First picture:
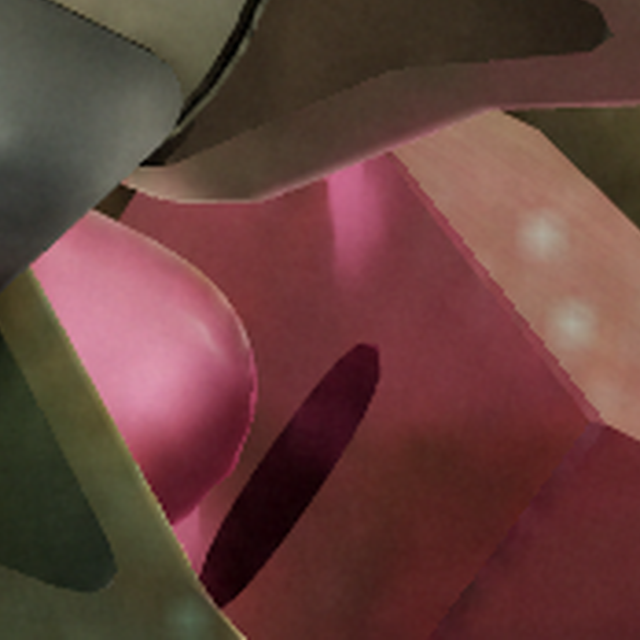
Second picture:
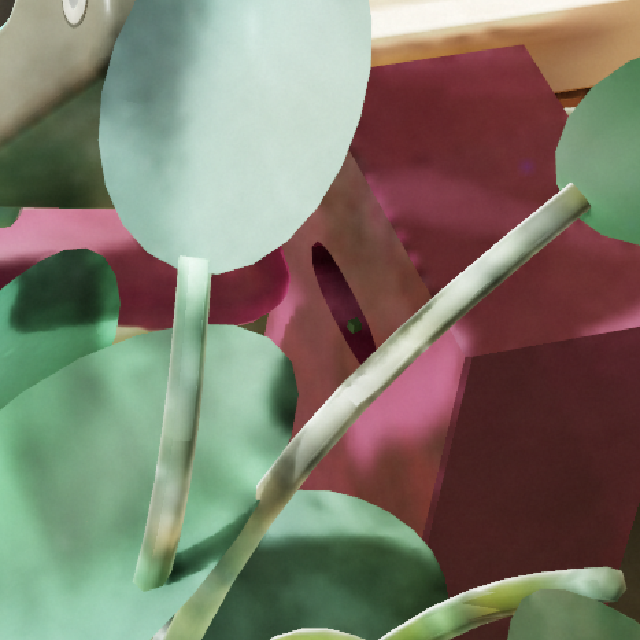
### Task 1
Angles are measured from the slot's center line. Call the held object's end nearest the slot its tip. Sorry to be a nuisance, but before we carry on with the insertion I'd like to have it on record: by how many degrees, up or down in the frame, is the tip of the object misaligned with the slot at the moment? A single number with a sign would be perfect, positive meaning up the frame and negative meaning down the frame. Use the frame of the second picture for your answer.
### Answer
-7°
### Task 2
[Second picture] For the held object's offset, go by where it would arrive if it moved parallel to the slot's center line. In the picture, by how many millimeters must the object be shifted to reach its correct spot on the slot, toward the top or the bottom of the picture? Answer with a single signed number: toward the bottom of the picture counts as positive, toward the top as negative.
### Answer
+7.1 mm
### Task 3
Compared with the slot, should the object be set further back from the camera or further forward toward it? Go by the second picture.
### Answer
Further back
